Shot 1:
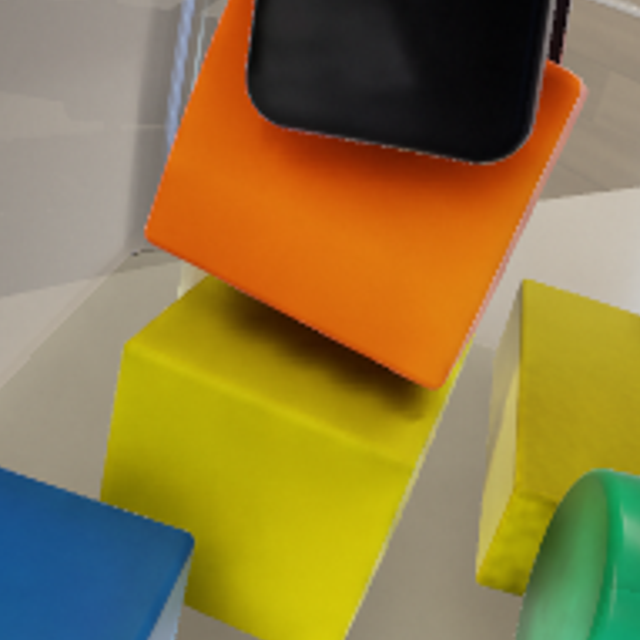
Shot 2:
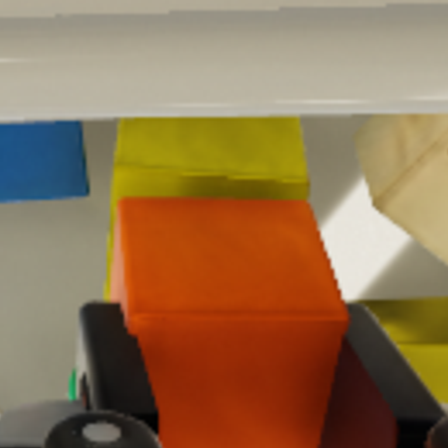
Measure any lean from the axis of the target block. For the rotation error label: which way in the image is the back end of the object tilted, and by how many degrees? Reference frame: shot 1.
Right, 9°

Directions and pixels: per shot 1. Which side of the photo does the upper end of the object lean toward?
The right.

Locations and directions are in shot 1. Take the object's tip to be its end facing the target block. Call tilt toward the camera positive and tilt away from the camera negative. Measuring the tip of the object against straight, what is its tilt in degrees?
+7°
